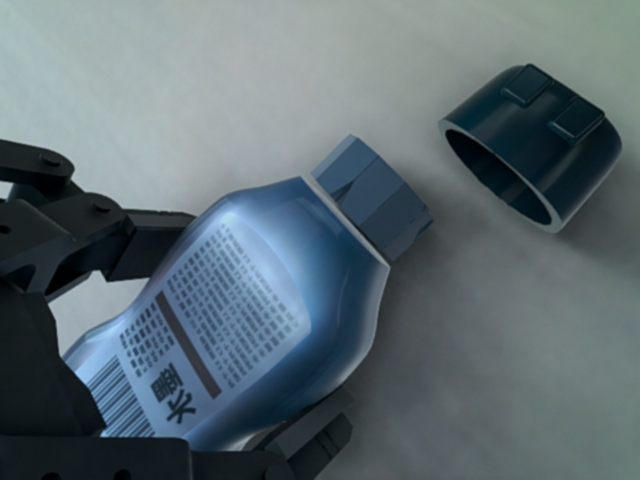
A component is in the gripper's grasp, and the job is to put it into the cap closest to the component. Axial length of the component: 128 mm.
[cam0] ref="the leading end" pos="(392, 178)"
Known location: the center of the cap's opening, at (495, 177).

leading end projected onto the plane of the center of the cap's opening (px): (438, 132)
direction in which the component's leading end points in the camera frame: [0.72, -0.68, -0.13]
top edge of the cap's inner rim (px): (445, 130)
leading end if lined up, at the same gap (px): (442, 226)
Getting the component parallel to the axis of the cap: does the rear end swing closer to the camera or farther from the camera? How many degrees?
4 degrees farther
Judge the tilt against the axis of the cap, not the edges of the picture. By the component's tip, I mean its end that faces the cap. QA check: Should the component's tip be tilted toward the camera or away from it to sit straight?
The tip should be tilted 4° toward the camera.
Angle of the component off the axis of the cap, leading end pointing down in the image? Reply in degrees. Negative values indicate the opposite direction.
1
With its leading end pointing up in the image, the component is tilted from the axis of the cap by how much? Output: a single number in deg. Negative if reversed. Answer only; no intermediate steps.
-1
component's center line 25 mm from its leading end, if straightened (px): (332, 239)
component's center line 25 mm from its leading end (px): (329, 238)
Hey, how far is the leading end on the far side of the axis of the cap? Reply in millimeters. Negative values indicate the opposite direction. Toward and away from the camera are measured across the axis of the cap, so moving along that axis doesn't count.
7
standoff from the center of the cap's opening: 18 mm
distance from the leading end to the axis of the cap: 20 mm
